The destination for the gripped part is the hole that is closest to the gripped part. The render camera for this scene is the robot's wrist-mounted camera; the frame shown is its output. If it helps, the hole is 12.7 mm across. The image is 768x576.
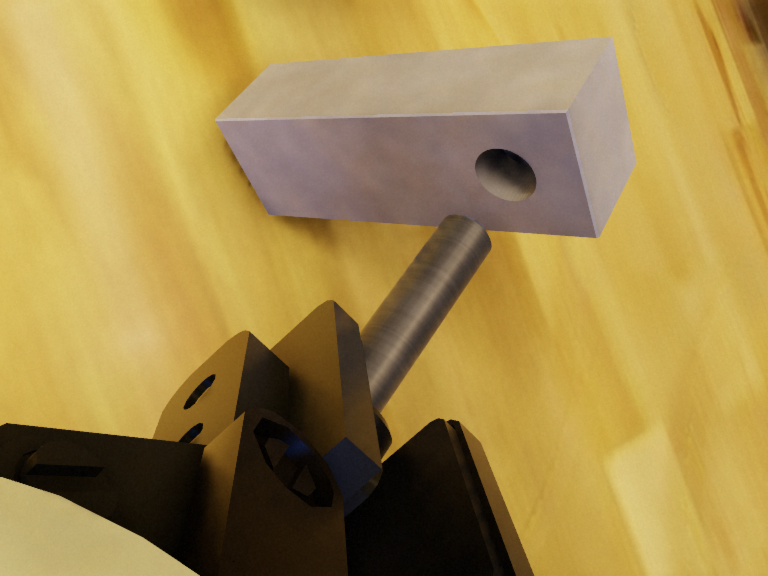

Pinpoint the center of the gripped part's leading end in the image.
(470, 230)

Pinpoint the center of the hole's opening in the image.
(505, 175)

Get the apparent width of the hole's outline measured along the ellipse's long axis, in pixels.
66

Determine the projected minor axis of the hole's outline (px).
46

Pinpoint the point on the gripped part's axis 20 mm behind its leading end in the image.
(412, 312)

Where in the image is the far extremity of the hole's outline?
(493, 194)

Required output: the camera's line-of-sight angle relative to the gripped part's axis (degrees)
55

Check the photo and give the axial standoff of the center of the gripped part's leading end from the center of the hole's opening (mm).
19

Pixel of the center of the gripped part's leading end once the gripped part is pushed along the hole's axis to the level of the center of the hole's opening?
(512, 164)

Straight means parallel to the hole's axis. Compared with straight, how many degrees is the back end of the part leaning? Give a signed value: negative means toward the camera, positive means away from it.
+5°

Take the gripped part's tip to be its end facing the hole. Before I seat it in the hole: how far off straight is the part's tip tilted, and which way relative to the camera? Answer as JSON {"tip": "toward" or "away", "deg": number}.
{"tip": "toward", "deg": 5}

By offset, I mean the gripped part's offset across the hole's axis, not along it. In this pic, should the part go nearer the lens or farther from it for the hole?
Farther

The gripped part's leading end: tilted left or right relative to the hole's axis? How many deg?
2 degrees right

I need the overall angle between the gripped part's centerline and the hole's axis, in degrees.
5
